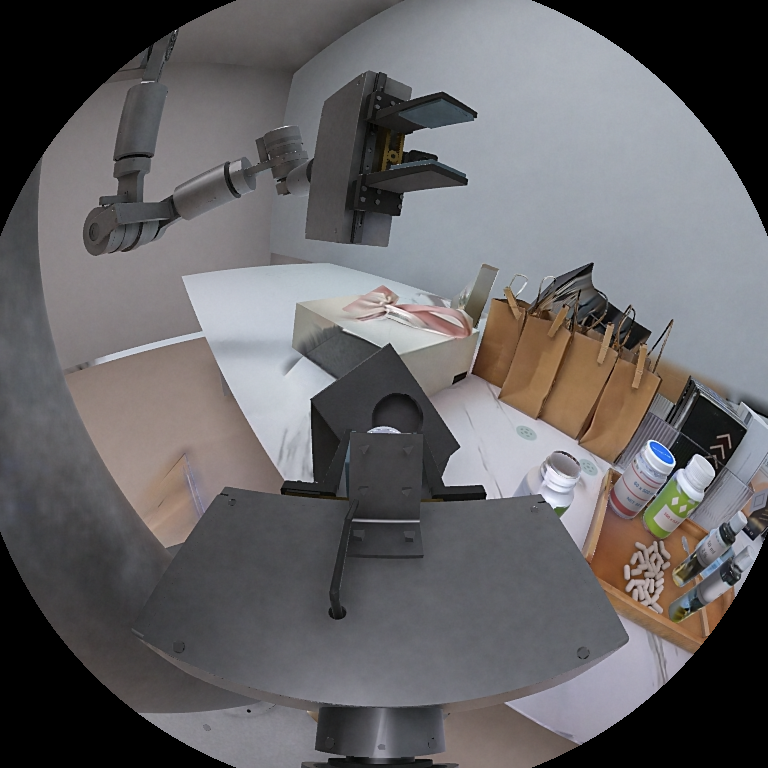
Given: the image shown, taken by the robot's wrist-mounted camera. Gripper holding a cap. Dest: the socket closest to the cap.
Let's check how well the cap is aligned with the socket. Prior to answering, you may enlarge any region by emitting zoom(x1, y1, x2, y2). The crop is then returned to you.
zoom(290, 340, 500, 550)
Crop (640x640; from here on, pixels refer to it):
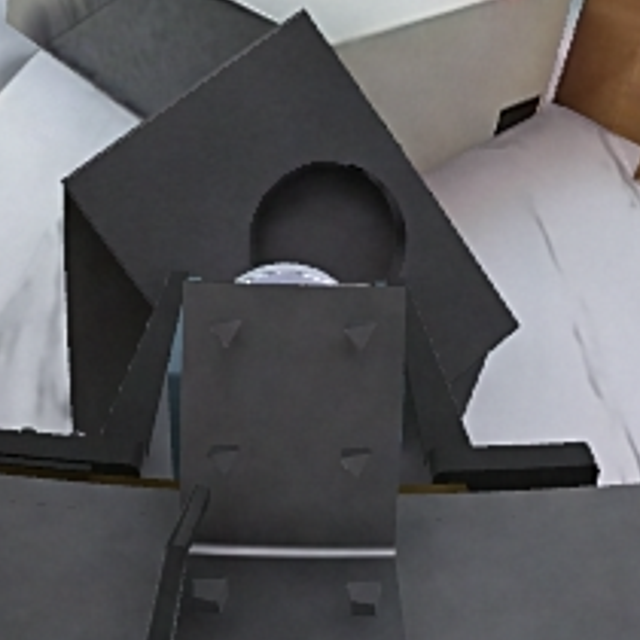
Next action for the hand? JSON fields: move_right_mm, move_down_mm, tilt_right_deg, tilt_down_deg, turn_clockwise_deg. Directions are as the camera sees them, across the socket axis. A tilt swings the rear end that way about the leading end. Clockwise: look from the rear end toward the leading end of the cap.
{"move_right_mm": 12.6, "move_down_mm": -22.9, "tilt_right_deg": 11, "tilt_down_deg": -2, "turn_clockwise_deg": 0}
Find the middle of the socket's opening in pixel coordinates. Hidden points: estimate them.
(329, 242)
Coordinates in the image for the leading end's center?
(285, 341)
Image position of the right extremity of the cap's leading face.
(364, 341)
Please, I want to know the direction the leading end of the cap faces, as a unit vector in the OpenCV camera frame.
[-0.01, 0.00, 1.00]
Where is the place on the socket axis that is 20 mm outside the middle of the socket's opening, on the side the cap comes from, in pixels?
(351, 251)
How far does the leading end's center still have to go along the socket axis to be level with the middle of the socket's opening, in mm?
Hard to tell at this size: roughly 0 to 11 mm. A closer look would settle it.
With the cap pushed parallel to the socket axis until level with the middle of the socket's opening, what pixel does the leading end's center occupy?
(279, 335)
